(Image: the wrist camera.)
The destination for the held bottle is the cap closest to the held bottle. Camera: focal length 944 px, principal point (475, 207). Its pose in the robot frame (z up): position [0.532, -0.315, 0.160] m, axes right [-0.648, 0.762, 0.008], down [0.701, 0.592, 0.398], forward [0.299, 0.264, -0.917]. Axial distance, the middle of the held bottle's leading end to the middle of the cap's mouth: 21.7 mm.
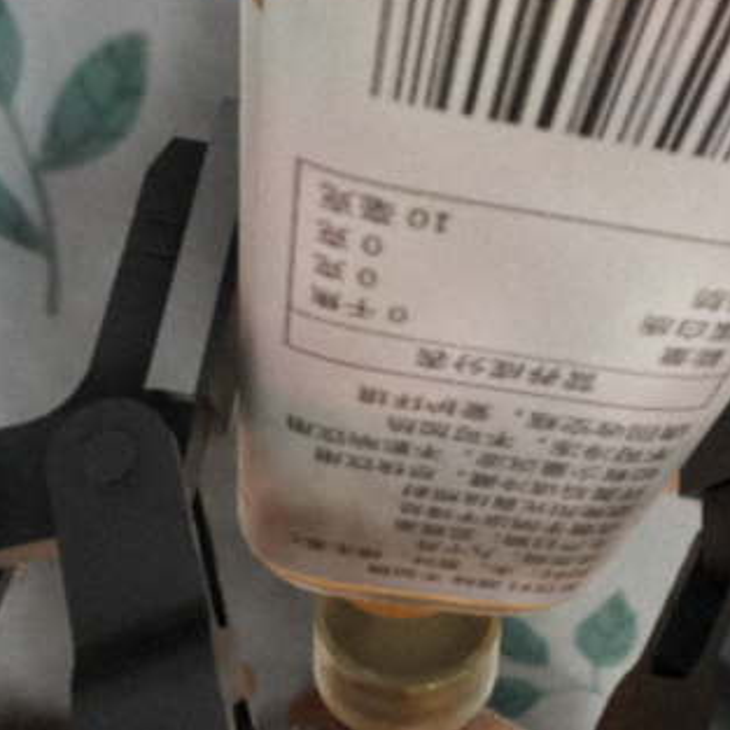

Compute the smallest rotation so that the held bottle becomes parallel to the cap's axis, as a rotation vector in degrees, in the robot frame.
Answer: [14, -19, 7]

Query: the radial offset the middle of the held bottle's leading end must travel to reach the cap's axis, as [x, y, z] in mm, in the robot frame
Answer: [-1.3, 1.7, -1.3]

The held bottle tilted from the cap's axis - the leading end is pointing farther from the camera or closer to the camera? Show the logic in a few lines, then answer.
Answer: If it were straight, the held bottle would be seen about 48° from end-on
It's seen about 25° from end-on
Its tail end leans 48 - 25 = 23° closer to the camera, so its leading end points farther from the camera
=> Farther

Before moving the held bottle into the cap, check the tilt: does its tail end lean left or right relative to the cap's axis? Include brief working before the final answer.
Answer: Leading end at (401, 530)
50 mm back along its center line: (440, 402)
If it were straight, that would be at (411, 316)
The difference has a component of 32.5 px right
At about 5.77 px/mm, that's 32.5 / 5.77 = 5.6 mm
Its tail end leans asin(5.6 / 50) = 6° that way, so its leading end points left
=> Right

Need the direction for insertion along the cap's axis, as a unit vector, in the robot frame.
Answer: [0.80, 0.60, 0.00]
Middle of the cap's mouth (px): (409, 605)
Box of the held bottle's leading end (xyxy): [315, 451, 486, 618]
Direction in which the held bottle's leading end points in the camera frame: [-0.18, 0.67, 0.72]
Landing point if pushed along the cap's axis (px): (398, 609)
